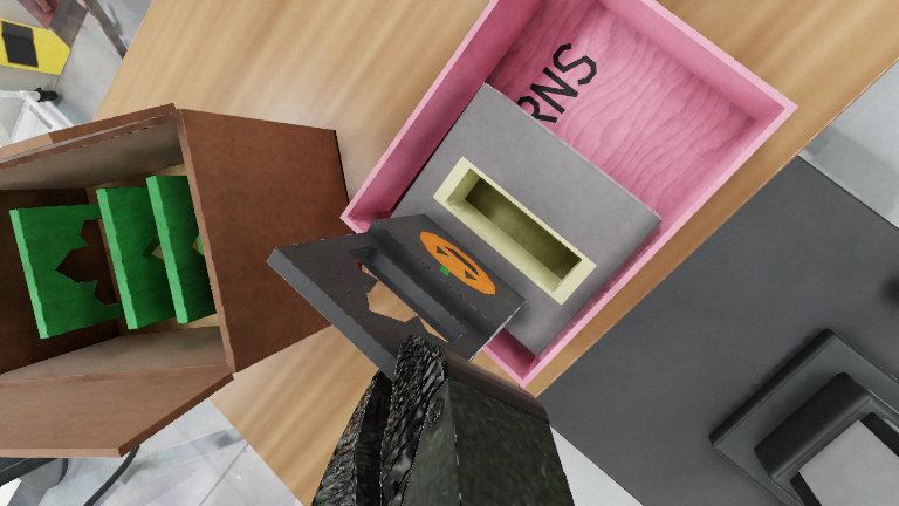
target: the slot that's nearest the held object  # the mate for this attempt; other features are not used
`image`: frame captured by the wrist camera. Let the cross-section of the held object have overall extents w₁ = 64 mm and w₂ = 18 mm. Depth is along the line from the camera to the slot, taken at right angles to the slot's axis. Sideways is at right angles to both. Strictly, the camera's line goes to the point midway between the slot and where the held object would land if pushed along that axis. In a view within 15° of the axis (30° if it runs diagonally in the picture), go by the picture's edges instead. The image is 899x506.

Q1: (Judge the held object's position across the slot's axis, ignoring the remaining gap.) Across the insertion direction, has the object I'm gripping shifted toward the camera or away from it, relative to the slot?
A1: It has shifted away from the camera.
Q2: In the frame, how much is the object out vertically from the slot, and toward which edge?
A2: 6 mm, toward the bottom edge
